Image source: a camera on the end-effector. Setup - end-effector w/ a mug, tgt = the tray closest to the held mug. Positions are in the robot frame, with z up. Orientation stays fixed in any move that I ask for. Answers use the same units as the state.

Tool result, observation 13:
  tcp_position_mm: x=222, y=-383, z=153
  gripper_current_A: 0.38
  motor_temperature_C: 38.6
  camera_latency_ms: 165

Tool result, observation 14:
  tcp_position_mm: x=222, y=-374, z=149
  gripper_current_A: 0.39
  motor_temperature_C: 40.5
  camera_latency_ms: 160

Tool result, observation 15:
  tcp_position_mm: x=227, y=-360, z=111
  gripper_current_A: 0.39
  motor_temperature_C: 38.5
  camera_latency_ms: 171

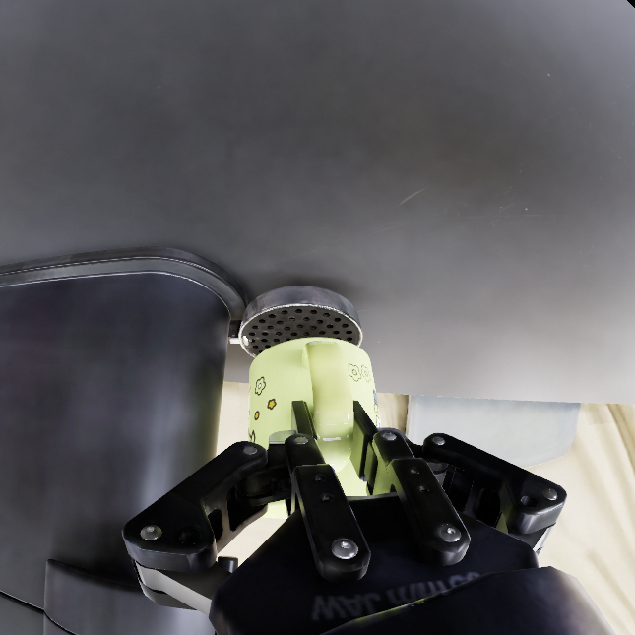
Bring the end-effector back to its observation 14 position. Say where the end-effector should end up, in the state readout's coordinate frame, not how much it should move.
x=222, y=-374, z=149
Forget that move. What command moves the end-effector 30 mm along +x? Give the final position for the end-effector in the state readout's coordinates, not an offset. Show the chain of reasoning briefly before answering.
Now at x=227, y=-360, z=111
Move by x=30, y=0, z=0
x: 227 + 30 = 257
y: -360 + 0 = -360
z: 111 + 0 = 111
Final answer: x=257, y=-360, z=111
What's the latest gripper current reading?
0.39 A
